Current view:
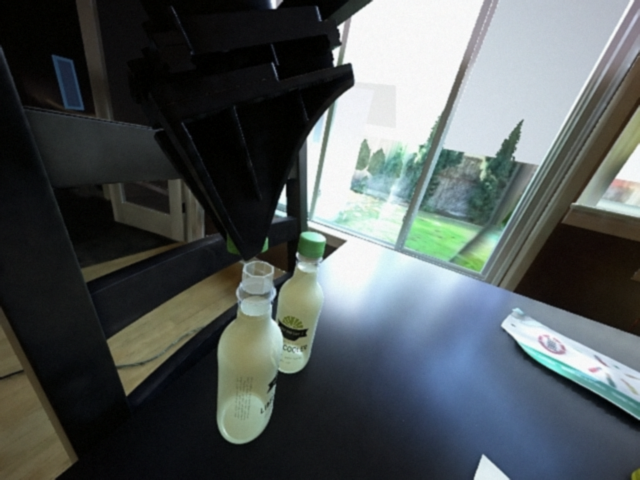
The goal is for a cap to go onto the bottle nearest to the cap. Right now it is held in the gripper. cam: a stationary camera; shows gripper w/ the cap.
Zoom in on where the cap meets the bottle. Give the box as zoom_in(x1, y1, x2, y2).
zoom_in(200, 210, 300, 310)
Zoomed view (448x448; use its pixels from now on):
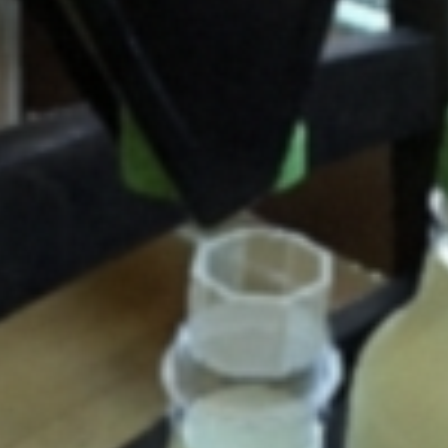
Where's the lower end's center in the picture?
[216, 172]
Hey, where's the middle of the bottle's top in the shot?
[264, 263]
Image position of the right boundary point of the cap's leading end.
[304, 170]
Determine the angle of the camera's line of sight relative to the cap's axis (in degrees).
72°
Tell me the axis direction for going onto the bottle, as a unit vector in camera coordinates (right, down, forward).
[-0.19, 0.90, 0.38]
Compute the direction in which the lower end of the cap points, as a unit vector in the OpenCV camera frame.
[-0.06, 0.96, 0.27]
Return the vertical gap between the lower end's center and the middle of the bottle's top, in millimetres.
9 mm
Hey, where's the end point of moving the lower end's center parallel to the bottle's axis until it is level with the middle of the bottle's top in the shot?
[212, 223]
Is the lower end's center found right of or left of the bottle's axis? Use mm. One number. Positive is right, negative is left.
-8
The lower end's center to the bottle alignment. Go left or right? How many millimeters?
Right, 8 mm
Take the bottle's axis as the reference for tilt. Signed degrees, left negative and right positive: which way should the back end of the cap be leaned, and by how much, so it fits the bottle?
+6°
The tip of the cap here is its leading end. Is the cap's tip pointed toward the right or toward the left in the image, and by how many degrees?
Toward the right, 6°
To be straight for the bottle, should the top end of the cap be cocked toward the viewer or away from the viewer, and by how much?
Toward the viewer, 9°
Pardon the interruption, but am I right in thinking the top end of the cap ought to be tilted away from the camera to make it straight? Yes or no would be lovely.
No
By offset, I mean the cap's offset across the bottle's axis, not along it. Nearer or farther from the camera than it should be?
farther
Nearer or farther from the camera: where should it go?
nearer
